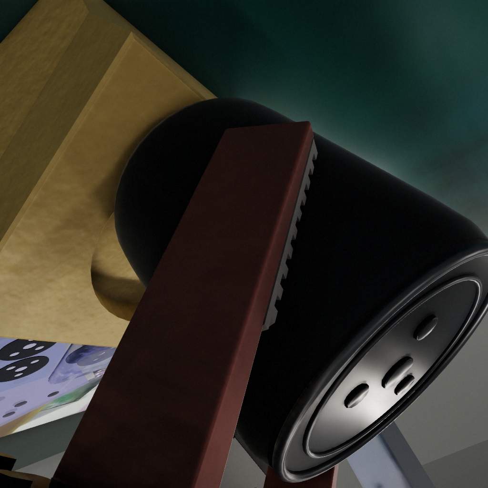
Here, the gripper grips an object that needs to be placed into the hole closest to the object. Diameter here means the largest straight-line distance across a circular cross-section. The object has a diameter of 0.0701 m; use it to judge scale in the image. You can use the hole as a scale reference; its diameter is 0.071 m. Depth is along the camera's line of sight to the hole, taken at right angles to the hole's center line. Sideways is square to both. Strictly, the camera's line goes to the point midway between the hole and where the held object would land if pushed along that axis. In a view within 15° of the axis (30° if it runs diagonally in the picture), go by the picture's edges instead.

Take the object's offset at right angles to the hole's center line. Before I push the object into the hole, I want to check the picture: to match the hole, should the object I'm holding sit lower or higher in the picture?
lower
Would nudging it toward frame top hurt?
Yes
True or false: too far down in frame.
False
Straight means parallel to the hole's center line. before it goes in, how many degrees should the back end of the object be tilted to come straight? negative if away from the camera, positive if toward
-2°
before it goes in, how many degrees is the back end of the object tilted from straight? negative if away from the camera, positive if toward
+2°
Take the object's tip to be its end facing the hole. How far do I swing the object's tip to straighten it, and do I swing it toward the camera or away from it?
2°, toward the camera
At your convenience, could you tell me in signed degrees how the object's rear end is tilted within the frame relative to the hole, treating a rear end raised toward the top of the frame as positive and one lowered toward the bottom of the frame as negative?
-3°
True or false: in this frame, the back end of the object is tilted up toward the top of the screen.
False
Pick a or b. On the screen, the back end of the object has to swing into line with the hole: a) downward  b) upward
b
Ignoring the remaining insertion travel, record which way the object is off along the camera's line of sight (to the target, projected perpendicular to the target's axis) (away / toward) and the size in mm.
Toward, 15.2 mm
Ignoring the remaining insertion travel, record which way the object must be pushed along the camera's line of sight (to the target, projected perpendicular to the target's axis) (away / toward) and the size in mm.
Away, 15.2 mm
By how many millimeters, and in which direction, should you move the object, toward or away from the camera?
15.2 mm away from the camera
